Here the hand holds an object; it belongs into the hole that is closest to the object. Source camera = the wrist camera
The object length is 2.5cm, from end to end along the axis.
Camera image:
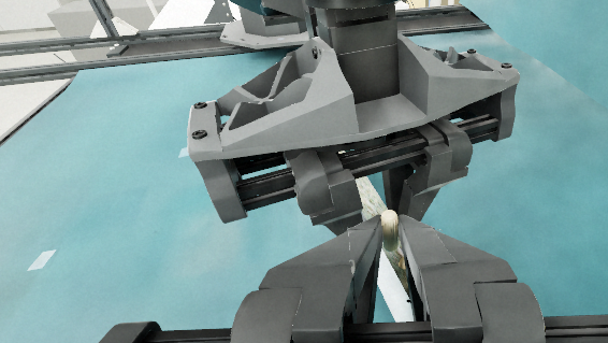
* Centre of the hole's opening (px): x=406, y=262
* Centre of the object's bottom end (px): x=390, y=247
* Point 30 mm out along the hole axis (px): x=406, y=223
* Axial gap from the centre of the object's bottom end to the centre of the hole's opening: 9.8 mm
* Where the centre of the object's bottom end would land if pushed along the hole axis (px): x=391, y=259
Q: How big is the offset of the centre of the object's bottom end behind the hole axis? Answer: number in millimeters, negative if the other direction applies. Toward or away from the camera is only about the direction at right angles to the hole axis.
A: +2.4
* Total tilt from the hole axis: 0.8 degrees
